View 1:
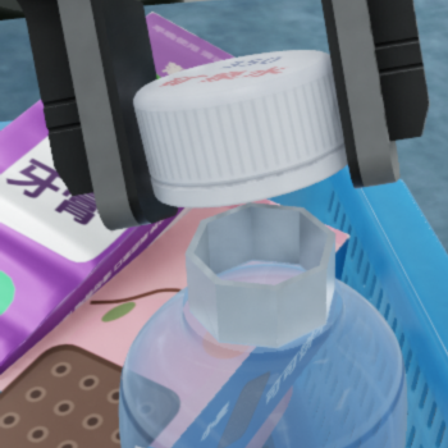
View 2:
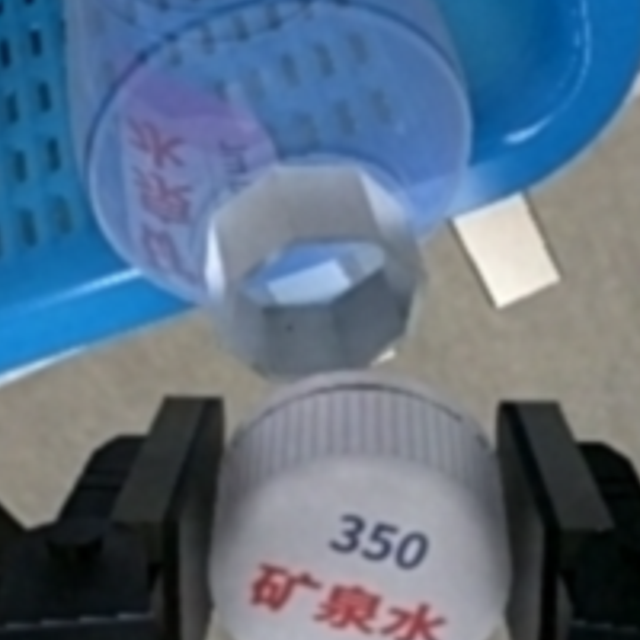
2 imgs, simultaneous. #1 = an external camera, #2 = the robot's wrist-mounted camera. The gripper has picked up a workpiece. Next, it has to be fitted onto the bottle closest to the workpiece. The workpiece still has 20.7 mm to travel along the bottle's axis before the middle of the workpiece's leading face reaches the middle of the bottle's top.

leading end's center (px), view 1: (255, 172)
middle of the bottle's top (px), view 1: (262, 243)
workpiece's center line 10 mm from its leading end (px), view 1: (243, 113)
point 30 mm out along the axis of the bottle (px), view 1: (259, 97)
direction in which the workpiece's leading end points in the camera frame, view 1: [0.16, 0.95, 0.27]
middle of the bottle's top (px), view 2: (324, 312)
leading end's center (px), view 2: (359, 486)
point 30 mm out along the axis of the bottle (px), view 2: (379, 507)
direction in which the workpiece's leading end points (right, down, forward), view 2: [0.01, -0.45, 0.89]
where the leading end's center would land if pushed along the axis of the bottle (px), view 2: (324, 357)
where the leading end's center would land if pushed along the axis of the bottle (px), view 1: (258, 271)
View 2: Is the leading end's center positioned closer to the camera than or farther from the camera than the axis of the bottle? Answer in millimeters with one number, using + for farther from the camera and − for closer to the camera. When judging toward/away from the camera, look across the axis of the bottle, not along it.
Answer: 8.3
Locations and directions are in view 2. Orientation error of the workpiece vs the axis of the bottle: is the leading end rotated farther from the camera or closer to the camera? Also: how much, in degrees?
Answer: 17° farther
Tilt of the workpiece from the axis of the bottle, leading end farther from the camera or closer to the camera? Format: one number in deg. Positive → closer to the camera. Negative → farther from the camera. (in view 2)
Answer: -17
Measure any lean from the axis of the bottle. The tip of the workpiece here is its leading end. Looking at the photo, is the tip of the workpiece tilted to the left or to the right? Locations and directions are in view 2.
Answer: To the right.
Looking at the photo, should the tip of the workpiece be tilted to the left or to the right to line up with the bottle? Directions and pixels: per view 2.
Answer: To the left.
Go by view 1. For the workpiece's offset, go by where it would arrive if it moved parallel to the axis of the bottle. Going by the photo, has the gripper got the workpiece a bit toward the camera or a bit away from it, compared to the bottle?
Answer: A bit toward the camera, 8.4 mm.
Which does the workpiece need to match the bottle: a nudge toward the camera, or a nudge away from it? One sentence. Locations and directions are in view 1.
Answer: It needs a nudge away from the camera.
